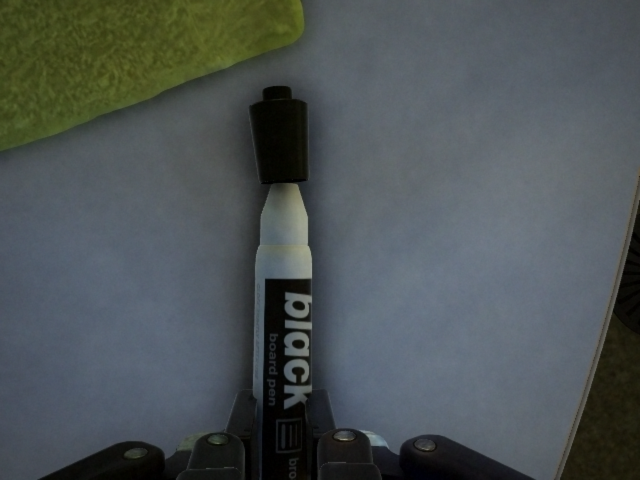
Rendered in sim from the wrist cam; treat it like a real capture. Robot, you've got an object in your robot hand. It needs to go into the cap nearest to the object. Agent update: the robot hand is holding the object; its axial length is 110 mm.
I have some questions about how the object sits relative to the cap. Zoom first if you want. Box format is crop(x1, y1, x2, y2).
crop(150, 130, 350, 330)
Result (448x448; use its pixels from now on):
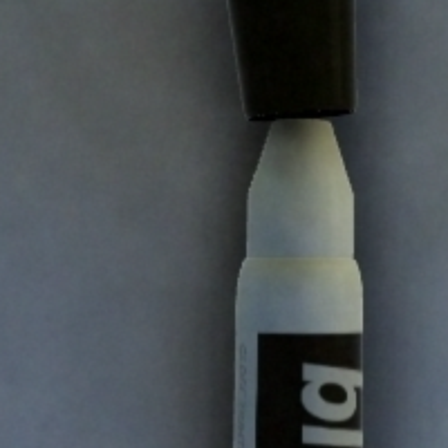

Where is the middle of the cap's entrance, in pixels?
(300, 113)

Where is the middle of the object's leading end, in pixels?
(301, 122)

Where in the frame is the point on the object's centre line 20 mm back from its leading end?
(300, 268)

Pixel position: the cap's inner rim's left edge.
(246, 118)

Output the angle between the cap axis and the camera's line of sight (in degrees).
85

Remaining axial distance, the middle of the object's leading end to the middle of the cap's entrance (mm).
1.1 mm

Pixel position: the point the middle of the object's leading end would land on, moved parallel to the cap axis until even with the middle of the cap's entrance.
(301, 114)

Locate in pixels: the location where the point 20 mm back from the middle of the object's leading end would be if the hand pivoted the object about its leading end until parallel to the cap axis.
(313, 268)

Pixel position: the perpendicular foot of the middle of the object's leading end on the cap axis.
(301, 121)

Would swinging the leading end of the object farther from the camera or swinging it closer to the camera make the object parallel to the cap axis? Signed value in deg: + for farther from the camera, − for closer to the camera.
-4

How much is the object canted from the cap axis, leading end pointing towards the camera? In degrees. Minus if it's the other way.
-4

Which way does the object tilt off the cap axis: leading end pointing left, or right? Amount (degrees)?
5 degrees right

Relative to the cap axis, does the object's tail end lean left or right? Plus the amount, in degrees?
5 degrees left

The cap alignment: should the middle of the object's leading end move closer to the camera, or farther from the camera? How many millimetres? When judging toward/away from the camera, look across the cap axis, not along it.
Unclear from this view: somewhere between 5.0 mm closer and 11.0 mm farther. A closer look or another angle would help.
